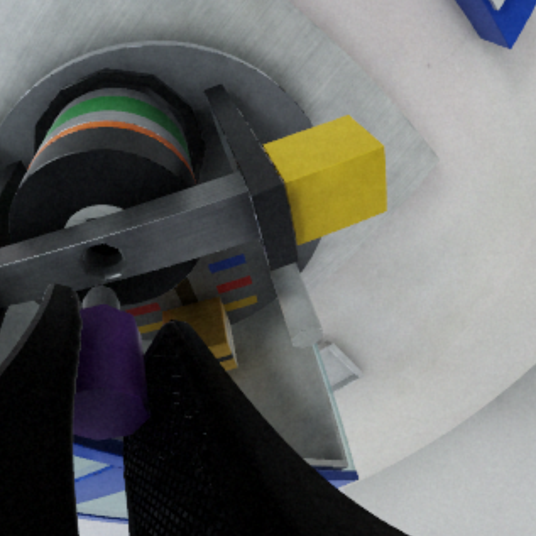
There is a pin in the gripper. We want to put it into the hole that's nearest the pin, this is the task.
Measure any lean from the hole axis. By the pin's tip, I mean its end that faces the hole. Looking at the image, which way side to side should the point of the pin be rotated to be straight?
Right
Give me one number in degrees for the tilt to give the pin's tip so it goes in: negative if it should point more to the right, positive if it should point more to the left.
-4°
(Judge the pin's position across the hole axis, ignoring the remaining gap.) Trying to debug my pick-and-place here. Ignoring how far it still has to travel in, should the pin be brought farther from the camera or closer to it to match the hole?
Closer
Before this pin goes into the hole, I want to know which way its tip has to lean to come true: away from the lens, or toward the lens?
Toward the lens
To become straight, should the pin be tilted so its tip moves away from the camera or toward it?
It should be tilted so its tip moves toward the camera.
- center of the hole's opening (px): (103, 262)
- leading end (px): (101, 294)
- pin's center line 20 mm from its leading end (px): (100, 353)
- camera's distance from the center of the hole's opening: 9.4 cm
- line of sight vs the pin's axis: 38°
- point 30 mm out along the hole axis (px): (88, 368)
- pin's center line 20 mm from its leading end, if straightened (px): (92, 362)
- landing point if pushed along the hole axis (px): (102, 283)
